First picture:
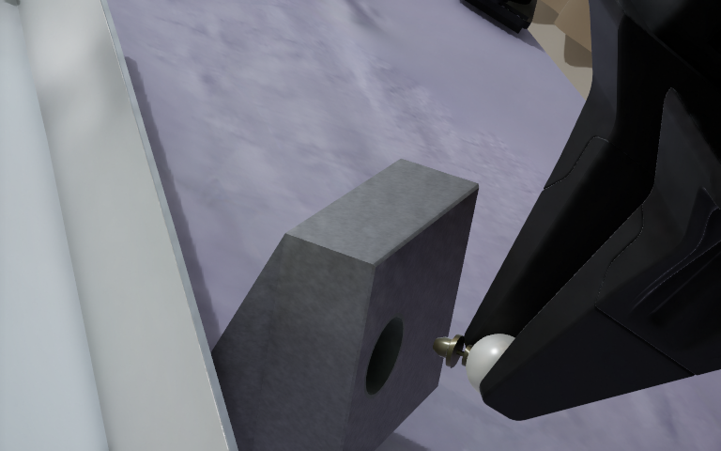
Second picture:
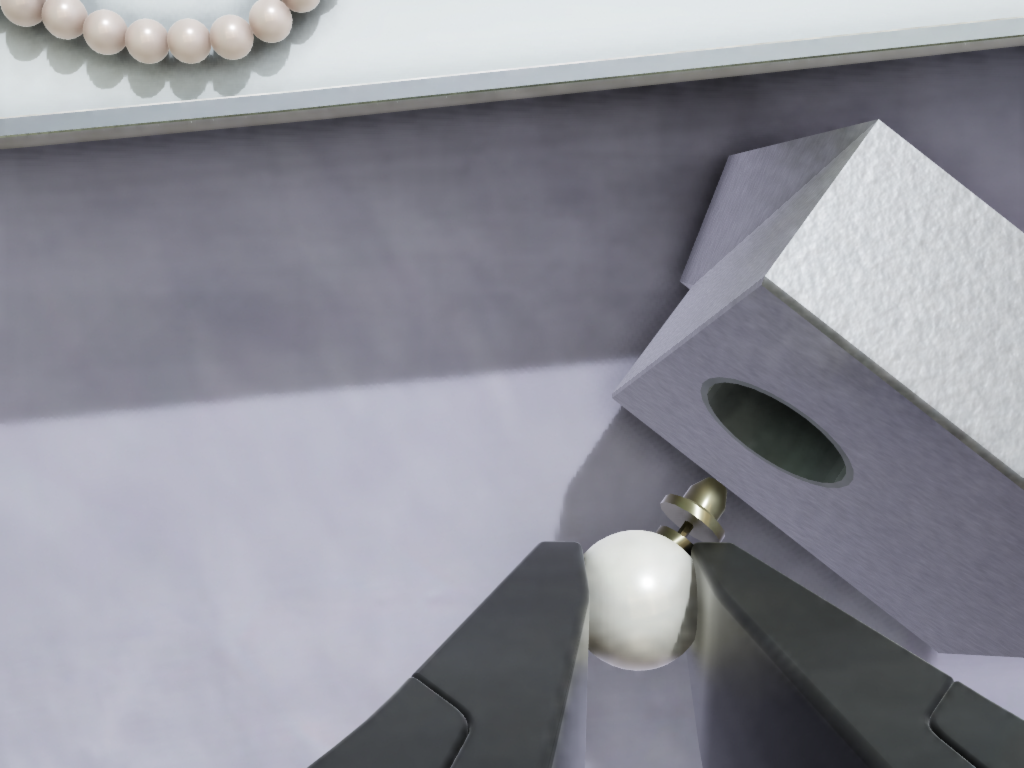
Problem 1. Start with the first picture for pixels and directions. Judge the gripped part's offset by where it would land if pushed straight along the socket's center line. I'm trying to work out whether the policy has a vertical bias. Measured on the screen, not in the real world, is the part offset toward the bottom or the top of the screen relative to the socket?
Top

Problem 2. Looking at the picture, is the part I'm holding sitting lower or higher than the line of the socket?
higher

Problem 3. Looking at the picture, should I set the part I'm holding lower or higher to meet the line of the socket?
lower

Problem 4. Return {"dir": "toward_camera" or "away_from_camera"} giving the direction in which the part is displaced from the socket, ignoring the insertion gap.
{"dir": "toward_camera"}

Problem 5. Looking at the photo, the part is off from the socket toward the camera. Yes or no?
Yes

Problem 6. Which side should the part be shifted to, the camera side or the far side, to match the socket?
The far side, 7.7 mm.
